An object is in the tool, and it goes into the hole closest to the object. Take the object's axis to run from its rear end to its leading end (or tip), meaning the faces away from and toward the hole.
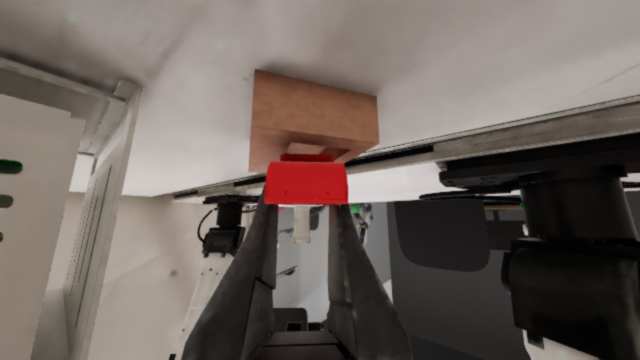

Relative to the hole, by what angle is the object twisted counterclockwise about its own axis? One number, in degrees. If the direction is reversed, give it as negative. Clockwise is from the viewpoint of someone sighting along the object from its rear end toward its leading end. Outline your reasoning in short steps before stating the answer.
Across its leading end, its midline runs from (282,159) to (331,160)
Matched to the hole, that would run from (282,158) to (329,161)
So it's rolled about 16° counterclockwise
Final answer: 16
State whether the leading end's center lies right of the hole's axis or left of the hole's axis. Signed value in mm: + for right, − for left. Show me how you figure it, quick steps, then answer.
Leading end at (307,160), hole at (306,161)
Gap along the axis ≈ 7.1 mm
Pushed straight in, it lands at (307,147)
Its miss has a component of 0.2 px right
Scale that way ≈ 1.63 px/mm
Offset = 0.2 / 1.63 = 0.1 mm
Final answer: 0.1
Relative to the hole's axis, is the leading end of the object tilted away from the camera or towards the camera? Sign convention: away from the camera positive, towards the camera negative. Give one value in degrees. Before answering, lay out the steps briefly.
If it were straight, the object would be seen about 74° from end-on
It's seen about 77° from end-on
Its rear end leans 77 - 74 = 3° away from the camera, so its leading end points towards the camera
Final answer: -3
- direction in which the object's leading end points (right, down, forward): [0.00, -0.99, 0.13]
